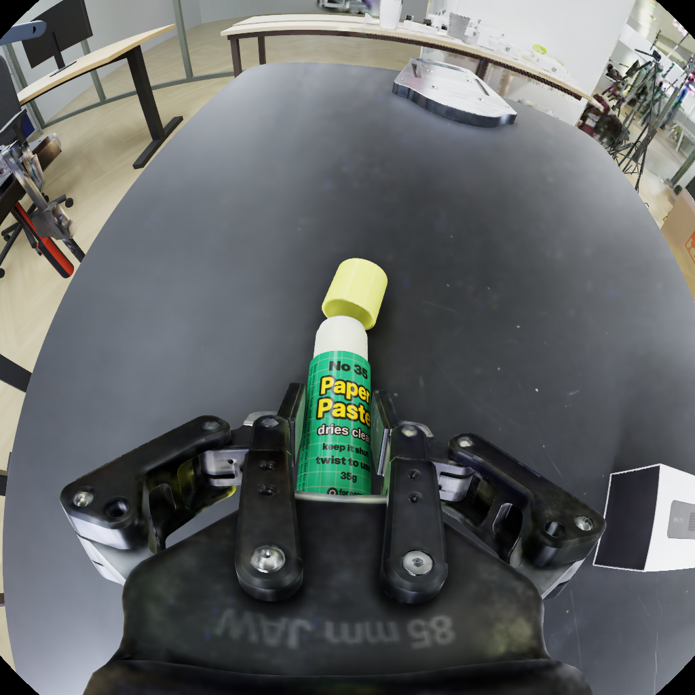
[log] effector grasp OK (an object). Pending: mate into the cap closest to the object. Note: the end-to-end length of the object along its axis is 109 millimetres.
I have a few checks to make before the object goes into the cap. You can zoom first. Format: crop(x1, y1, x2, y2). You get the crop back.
crop(190, 270, 450, 530)
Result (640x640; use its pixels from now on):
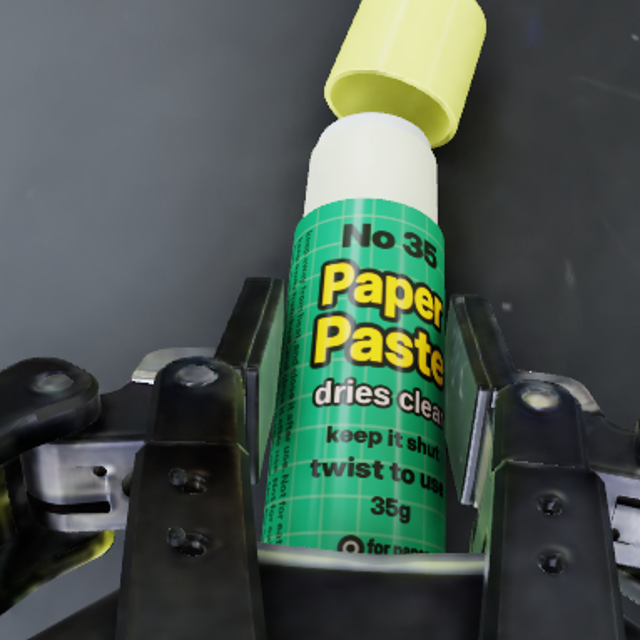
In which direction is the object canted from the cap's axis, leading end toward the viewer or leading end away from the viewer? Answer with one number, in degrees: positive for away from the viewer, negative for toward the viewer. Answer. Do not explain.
16
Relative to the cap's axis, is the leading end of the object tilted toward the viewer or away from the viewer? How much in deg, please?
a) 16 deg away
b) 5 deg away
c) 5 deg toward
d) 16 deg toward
a
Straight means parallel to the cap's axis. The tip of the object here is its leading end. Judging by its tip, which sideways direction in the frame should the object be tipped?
Right
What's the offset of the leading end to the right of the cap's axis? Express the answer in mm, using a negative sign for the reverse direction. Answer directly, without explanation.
0
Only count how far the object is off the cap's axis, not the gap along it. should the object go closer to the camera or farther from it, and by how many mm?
closer to the camera, 3 mm
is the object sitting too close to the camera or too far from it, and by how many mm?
too far from the camera, 3 mm
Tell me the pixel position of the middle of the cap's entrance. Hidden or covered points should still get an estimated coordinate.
(389, 112)
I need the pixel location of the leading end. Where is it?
(374, 149)
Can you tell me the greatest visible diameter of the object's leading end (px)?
114 px
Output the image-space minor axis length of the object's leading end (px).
75 px
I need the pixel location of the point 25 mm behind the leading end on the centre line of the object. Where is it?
(369, 245)
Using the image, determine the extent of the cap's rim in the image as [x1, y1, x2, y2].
[331, 73, 450, 146]
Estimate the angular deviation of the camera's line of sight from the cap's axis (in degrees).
60 deg
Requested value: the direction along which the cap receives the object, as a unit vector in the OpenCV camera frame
[0.30, -0.86, 0.41]
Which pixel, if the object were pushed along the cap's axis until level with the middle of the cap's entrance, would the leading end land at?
(386, 117)
